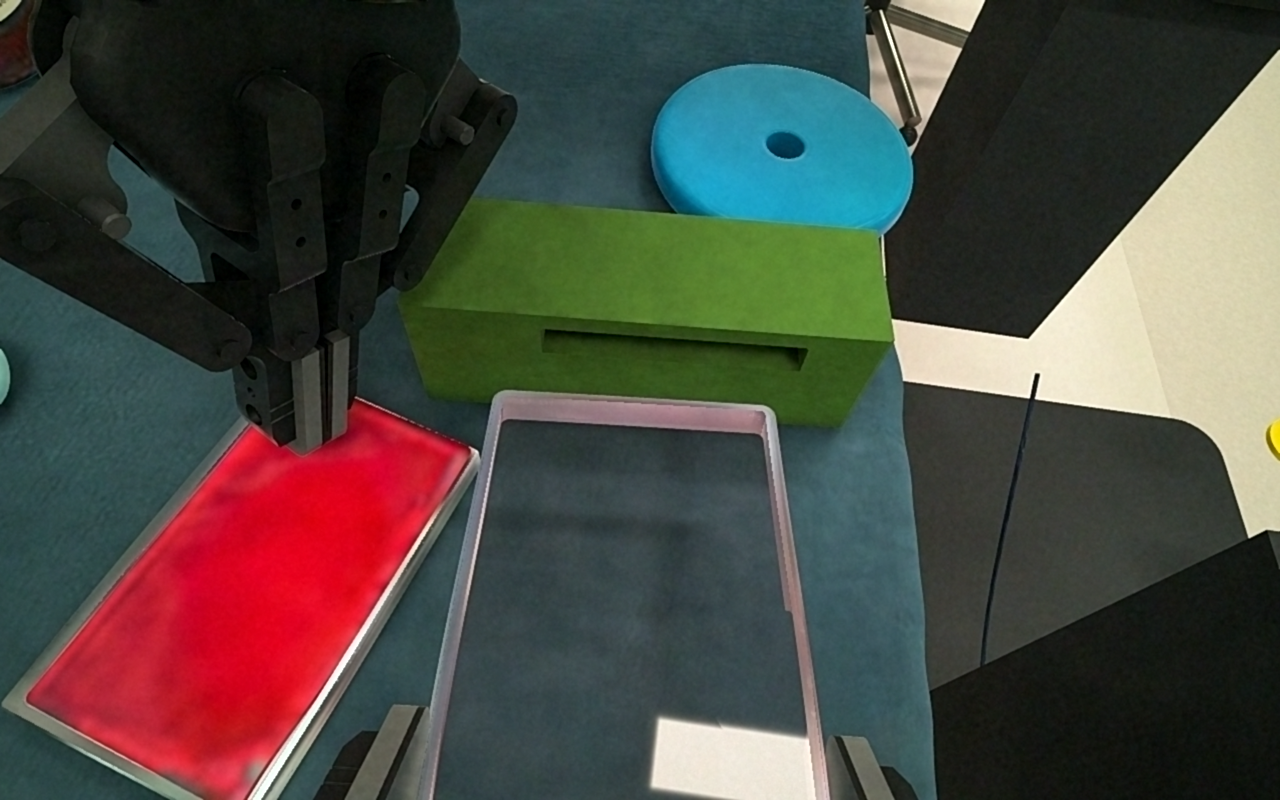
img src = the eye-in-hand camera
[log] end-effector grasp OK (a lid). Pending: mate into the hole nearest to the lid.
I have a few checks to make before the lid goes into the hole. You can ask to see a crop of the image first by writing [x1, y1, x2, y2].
[340, 110, 1030, 800]
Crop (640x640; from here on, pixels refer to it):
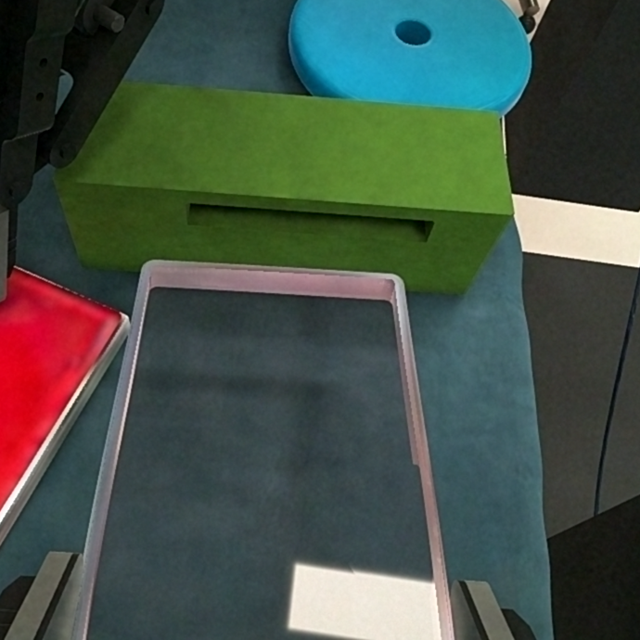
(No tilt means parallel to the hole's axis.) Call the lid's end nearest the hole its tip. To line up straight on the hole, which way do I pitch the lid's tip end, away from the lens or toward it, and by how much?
Toward the lens, 11°
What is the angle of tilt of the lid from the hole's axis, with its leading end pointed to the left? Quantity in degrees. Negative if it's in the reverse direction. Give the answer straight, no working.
+1
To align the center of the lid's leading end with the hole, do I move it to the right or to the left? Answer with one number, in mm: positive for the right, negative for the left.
+11
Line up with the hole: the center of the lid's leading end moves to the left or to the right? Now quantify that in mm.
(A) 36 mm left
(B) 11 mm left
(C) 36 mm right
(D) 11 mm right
D
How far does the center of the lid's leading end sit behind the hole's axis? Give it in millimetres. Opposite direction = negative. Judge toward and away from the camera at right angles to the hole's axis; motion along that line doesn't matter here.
-1
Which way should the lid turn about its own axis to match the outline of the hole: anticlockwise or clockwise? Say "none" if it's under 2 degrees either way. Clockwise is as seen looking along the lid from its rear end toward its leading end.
none
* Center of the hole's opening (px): (309, 223)
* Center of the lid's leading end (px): (272, 276)
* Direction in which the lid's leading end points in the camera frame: [0.02, -0.74, 0.67]
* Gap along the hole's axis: 22 mm
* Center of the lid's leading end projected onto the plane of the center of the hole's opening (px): (275, 220)
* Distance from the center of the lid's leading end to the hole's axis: 11 mm
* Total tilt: 11 degrees
